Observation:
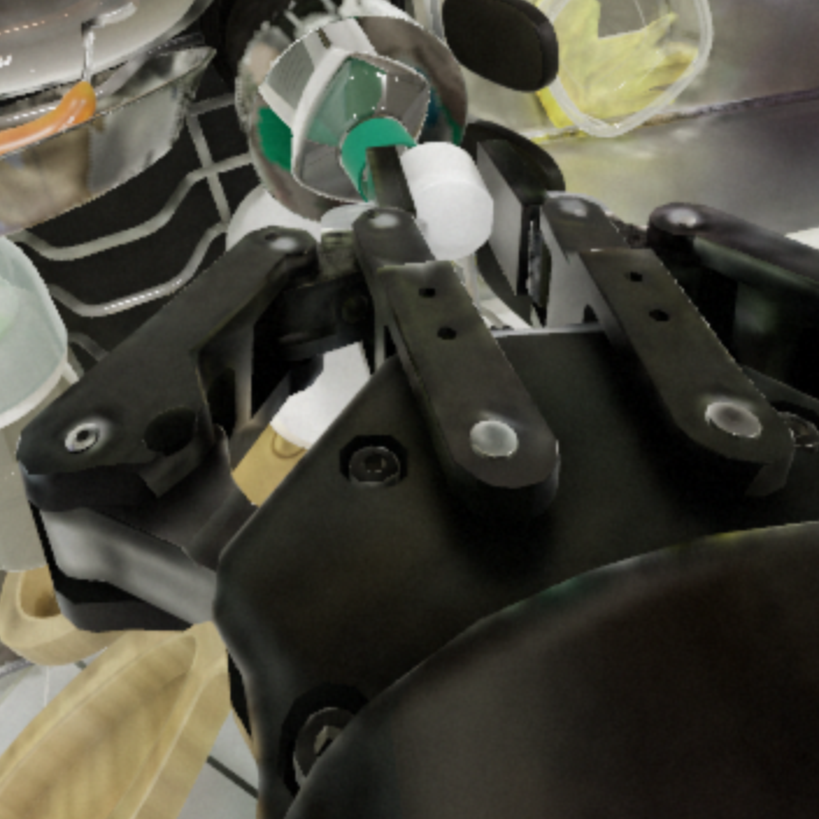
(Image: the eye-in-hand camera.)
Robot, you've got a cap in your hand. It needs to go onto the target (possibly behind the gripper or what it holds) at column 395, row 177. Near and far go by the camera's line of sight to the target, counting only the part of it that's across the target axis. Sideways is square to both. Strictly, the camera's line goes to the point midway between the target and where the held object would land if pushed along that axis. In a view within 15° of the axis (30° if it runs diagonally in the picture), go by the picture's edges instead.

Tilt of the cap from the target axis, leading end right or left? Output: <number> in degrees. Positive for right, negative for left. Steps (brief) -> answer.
Leading end at x=432, y=182
10 mm back along its center line: x=440, y=204
If it were straight, that would be at x=447, y=202
The difference has a component of 7.0 px left
At about 4.16 px/mm, that's 7.0 / 4.16 = 1.7 mm
Its back end leans asin(1.7 / 10) = 10° that way, so its leading end points right
So: +10
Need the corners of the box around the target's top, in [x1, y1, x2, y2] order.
[357, 142, 431, 210]
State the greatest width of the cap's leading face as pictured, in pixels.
93
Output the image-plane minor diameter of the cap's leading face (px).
77
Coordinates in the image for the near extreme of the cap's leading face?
x=408, y=149
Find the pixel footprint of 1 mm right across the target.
3.9
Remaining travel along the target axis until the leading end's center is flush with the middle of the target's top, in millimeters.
6.5 mm
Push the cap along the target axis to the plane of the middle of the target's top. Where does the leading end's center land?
x=422, y=170
